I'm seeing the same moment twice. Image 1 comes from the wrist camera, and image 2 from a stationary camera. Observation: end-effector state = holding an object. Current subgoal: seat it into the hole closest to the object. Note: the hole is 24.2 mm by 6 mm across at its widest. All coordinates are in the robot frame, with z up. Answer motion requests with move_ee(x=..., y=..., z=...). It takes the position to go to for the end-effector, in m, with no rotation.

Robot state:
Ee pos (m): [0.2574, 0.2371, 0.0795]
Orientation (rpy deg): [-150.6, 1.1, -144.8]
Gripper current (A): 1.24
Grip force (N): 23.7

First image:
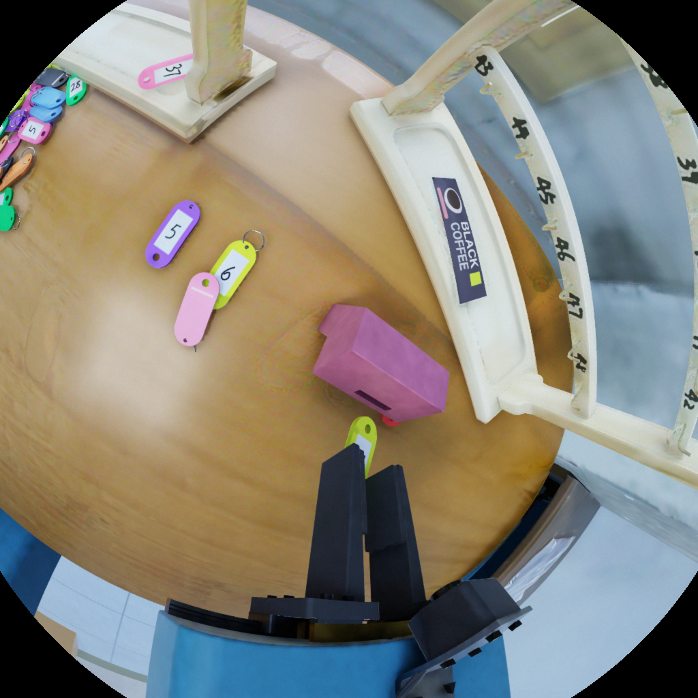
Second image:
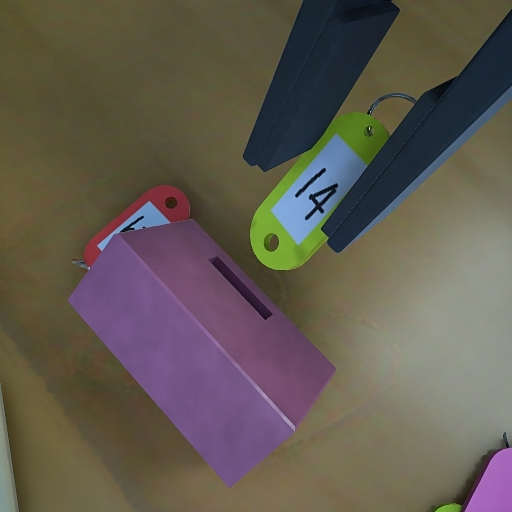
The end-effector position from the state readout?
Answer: [0.2574, 0.2371, 0.0795]
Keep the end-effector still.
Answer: move_ee(x=0.2574, y=0.2371, z=0.0795)
